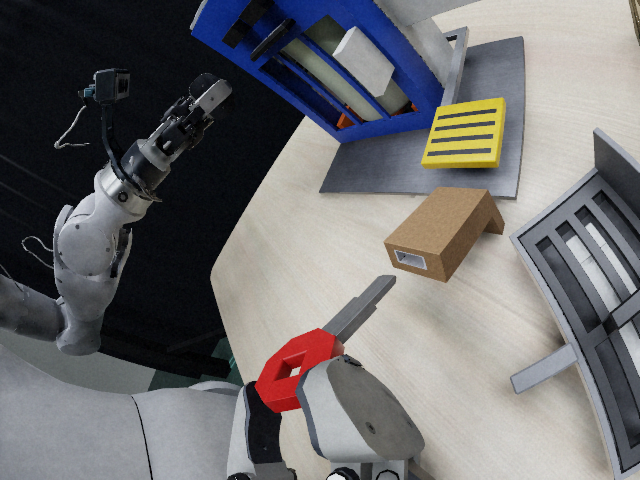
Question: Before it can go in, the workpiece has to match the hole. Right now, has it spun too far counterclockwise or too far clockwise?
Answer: counterclockwise
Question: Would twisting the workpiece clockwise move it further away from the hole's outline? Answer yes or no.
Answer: No
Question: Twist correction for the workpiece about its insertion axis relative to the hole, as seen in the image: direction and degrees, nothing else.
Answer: clockwise 15.7°
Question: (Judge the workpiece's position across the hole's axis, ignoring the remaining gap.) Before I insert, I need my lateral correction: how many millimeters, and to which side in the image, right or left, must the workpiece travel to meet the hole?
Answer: 2 mm, right
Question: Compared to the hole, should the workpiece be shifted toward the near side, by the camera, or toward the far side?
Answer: Toward the near side, 15 mm.
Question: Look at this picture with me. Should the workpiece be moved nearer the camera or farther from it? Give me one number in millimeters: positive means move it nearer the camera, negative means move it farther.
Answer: +15 mm
